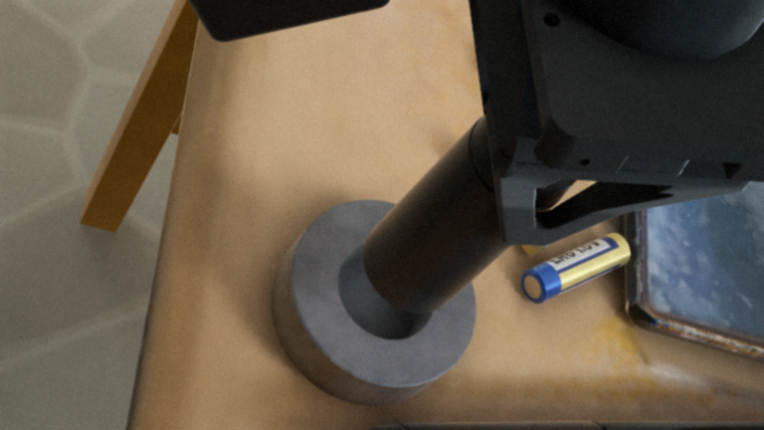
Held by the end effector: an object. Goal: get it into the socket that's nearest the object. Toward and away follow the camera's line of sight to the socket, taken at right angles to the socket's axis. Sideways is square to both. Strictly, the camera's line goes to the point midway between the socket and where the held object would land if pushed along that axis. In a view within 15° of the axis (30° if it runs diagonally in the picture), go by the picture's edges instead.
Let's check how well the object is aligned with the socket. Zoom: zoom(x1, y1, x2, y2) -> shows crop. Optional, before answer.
zoom(260, 100, 560, 400)
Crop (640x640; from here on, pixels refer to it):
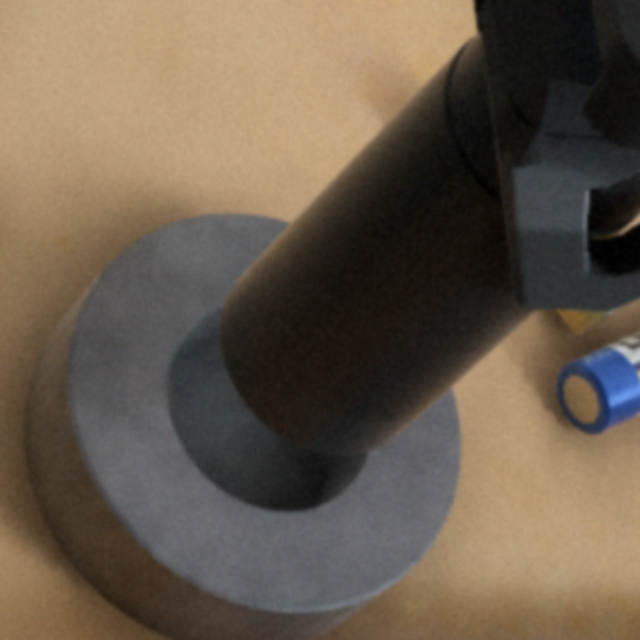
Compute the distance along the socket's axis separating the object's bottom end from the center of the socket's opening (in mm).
31 mm
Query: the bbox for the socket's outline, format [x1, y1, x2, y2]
[166, 302, 372, 511]
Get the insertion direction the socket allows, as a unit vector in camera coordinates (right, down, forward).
[-0.40, 0.42, 0.82]
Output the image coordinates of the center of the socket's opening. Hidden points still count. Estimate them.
[271, 405]
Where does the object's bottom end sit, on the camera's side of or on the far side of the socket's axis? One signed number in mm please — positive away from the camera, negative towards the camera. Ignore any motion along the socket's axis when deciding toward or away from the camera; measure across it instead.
-6
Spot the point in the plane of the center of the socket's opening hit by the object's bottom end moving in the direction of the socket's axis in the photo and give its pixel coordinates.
[245, 424]
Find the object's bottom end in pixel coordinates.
[321, 353]
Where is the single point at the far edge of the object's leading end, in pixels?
[385, 293]
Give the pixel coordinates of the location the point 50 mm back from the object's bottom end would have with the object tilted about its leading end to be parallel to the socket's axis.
[465, 218]
